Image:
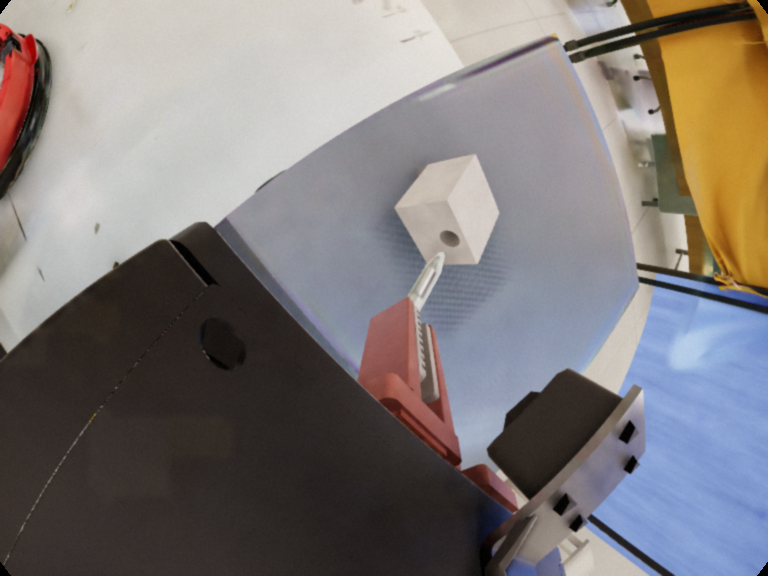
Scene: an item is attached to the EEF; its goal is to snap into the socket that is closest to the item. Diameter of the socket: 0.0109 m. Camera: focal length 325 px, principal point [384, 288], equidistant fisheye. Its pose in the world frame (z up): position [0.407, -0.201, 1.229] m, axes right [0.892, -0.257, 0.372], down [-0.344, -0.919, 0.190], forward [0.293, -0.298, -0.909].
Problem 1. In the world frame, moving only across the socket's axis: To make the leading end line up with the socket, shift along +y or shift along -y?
+y
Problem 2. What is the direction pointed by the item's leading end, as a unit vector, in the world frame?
[0.81, 0.33, -0.48]
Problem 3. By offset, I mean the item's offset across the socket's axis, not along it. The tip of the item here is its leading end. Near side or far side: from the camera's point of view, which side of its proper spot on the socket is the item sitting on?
Far side
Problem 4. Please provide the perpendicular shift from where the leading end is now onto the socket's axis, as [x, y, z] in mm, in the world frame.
[0.1, 3.8, 4.1]
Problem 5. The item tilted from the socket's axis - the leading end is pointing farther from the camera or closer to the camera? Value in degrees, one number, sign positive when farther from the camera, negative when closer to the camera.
+6
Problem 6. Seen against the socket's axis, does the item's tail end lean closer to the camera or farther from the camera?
closer
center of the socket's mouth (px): [449, 238]
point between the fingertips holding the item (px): [402, 326]
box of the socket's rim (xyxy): [439, 230, 459, 246]
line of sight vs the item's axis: 44°
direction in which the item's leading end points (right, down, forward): [0.46, -0.67, 0.58]
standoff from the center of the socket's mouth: 5.6 mm
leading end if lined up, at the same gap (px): [445, 246]
